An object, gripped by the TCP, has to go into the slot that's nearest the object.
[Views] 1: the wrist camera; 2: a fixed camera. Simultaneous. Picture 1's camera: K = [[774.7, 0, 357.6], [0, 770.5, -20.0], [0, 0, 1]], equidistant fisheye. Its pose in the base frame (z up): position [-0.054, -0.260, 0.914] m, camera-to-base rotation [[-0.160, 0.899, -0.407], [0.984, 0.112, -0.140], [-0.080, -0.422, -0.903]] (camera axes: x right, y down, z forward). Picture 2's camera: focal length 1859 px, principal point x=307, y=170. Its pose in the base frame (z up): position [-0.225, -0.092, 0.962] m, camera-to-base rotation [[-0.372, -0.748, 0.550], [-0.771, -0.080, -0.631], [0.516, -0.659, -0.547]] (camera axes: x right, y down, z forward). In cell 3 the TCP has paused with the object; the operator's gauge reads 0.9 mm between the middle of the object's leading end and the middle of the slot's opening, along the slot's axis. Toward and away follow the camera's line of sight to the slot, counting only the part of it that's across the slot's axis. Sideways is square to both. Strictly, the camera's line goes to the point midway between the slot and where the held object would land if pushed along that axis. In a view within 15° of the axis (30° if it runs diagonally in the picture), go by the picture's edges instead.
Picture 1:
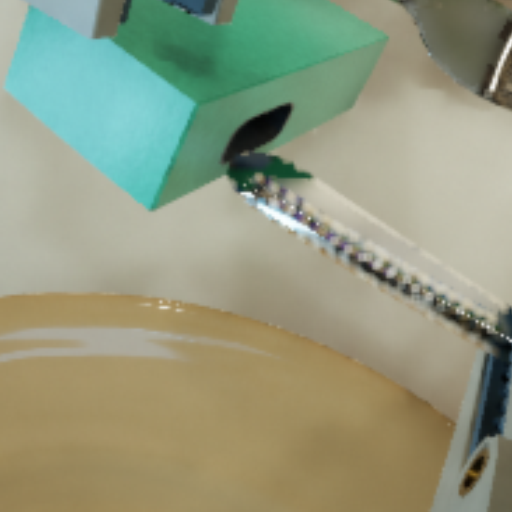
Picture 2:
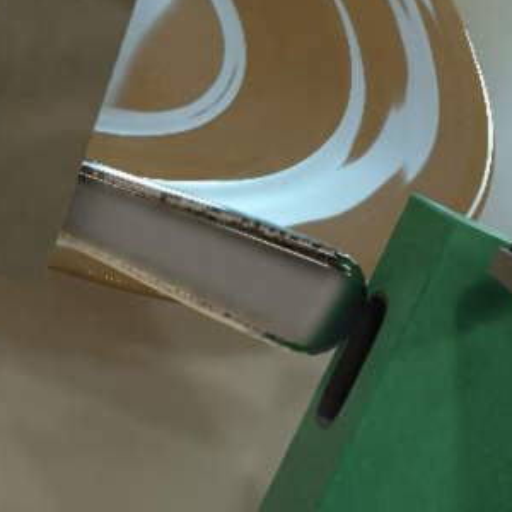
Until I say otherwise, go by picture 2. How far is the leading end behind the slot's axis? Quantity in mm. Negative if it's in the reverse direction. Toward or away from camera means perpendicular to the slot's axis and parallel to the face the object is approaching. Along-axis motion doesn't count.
3
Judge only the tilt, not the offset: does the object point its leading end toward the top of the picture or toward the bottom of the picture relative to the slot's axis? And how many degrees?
up, 0.4 degrees
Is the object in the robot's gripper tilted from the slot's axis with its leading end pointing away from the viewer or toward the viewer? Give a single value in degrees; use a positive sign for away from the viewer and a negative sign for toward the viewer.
-0.3
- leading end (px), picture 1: x=239, y=159
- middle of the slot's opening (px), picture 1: x=260, y=131
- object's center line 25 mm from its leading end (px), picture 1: x=354, y=237
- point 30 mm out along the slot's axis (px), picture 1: x=396, y=221
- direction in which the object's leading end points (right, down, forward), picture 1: [-0.82, -0.49, 0.29]
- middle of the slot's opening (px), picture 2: x=352, y=360
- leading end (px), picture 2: x=355, y=318
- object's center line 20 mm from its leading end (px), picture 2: x=251, y=274
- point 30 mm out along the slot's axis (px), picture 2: x=192, y=293
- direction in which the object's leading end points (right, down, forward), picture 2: [0.86, 0.39, 0.33]
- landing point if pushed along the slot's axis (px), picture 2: x=360, y=320
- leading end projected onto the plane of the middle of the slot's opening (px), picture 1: x=235, y=156
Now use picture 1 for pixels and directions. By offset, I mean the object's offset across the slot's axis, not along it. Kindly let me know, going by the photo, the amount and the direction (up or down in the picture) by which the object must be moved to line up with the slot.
Up, 6 mm
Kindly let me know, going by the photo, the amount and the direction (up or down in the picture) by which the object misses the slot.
Down, 6 mm
